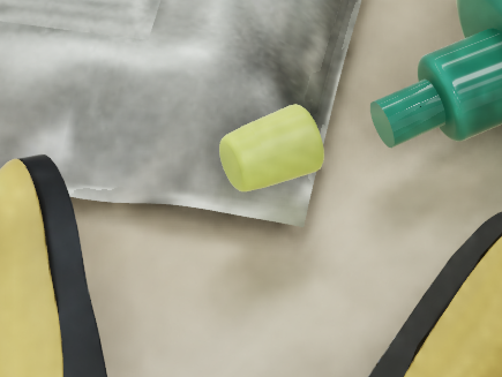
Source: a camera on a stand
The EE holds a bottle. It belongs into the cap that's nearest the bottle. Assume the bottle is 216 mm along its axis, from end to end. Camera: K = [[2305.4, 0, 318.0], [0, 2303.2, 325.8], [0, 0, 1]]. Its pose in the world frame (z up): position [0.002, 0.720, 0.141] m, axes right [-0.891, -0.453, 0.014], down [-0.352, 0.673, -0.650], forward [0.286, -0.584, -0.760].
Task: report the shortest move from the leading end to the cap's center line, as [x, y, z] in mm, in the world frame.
[-0.4, 0.2, 4.1]
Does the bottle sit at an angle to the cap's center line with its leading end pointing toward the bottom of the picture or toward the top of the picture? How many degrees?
Down, 3 deg
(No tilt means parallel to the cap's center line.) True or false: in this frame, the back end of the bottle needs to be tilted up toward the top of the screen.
False
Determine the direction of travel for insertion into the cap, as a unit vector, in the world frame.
[0.56, 0.83, 0.02]
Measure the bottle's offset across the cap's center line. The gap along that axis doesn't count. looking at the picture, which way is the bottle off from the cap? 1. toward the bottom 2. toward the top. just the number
1
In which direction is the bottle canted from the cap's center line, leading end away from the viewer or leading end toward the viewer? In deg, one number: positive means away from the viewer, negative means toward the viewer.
5
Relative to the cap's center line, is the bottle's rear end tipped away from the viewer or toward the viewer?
Toward
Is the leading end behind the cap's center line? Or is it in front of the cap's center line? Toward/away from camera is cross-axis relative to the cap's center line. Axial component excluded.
Behind
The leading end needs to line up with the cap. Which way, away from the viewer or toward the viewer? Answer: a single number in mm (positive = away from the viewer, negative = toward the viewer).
-3.4
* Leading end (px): (382, 124)
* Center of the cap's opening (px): (309, 136)
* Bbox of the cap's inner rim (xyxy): [295, 108, 322, 163]
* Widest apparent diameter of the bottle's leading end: 50 px
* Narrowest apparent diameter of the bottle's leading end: 15 px
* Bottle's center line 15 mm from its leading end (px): (457, 91)
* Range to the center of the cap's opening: 38.8 cm
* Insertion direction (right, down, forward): [-0.88, 0.35, -0.34]
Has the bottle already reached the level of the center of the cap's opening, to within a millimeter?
No
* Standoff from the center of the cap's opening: 14.6 mm
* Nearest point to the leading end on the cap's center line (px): (384, 108)
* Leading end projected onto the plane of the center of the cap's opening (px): (307, 152)
